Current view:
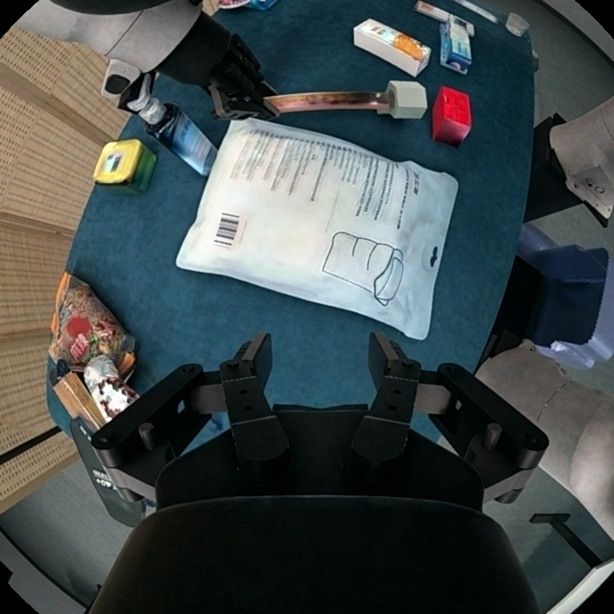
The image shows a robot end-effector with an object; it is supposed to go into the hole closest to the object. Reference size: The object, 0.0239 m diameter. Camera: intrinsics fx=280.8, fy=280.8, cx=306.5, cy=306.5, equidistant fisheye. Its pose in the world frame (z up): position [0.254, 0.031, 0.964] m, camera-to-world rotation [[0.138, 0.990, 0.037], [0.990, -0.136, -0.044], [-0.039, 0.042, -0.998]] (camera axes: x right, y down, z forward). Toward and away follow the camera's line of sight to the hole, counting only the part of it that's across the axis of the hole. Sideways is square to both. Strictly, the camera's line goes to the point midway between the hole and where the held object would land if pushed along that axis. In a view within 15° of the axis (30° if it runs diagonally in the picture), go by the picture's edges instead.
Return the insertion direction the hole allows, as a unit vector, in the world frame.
[0.00, 1.00, 0.00]
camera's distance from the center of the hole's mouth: 40.0 cm
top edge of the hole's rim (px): (390,89)
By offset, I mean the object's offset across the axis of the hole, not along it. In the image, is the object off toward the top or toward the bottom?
Bottom
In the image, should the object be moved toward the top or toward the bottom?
Top
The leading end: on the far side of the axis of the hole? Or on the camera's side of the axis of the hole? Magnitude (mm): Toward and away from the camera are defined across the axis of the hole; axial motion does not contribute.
Hard to tell from this view: somewhere between 7.0 mm to the far side and 23.0 mm to the far side. I'd look again from closer, or from another side.
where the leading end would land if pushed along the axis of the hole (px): (388,101)
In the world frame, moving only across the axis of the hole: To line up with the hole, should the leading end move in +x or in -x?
+x
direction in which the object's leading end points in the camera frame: [1.00, -0.07, -0.03]
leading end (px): (387,101)
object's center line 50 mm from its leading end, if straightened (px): (350,102)
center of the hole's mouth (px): (391,99)
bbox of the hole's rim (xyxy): [388, 89, 395, 109]
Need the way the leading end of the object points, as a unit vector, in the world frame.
[0.07, 1.00, -0.01]
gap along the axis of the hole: 2.1 mm
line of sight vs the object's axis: 74°
